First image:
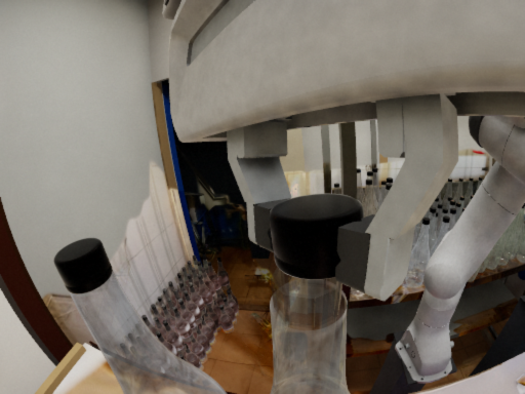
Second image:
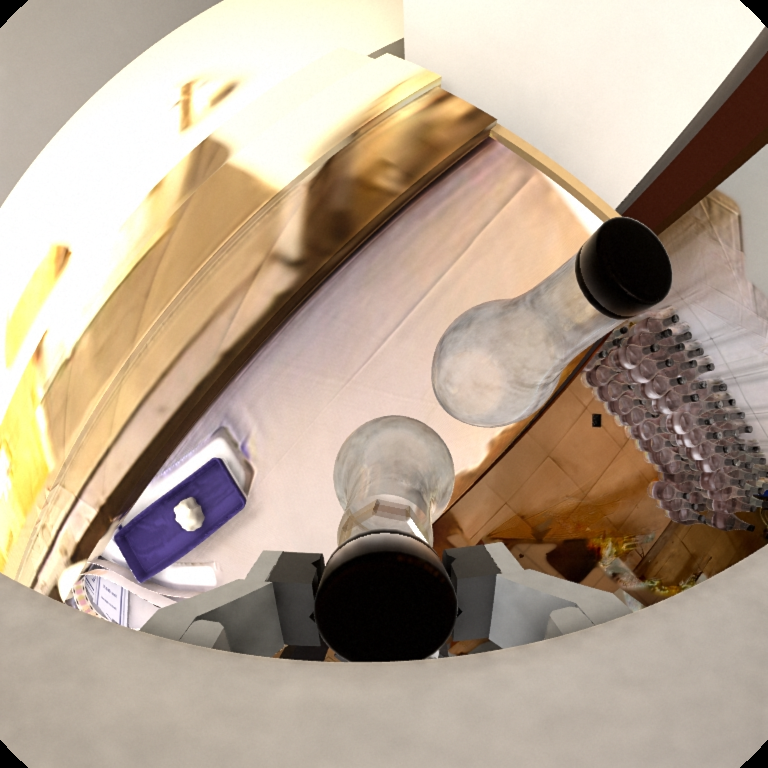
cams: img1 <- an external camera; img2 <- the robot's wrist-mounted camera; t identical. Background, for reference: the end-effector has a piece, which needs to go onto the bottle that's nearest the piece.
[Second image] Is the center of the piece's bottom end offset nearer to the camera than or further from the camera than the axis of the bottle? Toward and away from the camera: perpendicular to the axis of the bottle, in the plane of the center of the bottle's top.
further

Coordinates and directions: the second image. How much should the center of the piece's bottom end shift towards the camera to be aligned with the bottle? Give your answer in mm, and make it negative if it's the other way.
+6.0

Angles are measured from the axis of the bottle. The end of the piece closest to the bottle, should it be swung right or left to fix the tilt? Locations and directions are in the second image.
It should be swung right.

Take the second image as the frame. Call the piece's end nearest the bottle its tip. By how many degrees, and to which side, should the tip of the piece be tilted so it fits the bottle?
5° to the right

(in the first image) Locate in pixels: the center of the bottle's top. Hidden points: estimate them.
(307, 274)

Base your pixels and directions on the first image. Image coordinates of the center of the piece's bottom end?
(319, 254)

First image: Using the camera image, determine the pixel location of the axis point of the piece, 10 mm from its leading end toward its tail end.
(317, 227)

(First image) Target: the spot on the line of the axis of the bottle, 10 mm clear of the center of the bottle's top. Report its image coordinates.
(307, 248)

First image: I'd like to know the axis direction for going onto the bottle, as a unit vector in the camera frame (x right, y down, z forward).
[0.11, 0.95, 0.31]

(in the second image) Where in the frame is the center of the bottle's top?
(382, 555)

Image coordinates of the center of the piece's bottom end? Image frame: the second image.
(384, 583)

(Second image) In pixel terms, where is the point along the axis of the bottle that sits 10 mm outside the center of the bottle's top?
(379, 569)

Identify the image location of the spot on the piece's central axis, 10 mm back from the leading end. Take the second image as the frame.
(385, 602)

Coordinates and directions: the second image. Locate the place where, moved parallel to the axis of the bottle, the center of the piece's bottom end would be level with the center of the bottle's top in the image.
(385, 576)

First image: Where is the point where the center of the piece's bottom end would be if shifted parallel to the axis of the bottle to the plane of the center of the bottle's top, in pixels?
(319, 265)
